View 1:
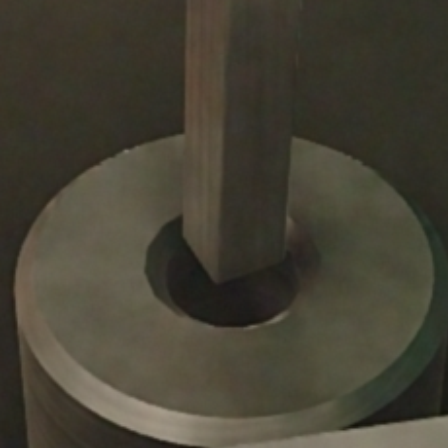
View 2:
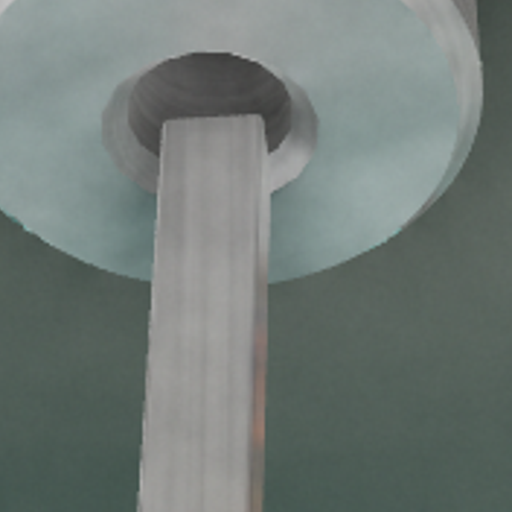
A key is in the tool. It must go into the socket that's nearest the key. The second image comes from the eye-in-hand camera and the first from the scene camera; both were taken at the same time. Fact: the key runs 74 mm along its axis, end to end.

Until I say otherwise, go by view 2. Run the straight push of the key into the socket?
Yes. It's lined up and straight, so guide it straight in.
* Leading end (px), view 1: [233, 250]
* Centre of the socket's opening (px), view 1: [232, 264]
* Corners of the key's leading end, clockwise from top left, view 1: [179, 236], [250, 212], [287, 263], [215, 289]
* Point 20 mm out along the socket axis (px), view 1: [234, 115]
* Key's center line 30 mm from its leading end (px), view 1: [242, 19]
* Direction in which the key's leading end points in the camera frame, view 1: [0.00, 0.73, 0.68]
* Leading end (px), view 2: [217, 146]
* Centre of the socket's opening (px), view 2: [209, 132]
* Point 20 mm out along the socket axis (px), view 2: [204, 331]
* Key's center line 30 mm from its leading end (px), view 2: [204, 463]
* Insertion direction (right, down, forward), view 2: [0.03, -0.86, 0.51]
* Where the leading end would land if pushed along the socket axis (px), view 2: [218, 135]
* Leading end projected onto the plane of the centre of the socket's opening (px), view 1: [233, 258]
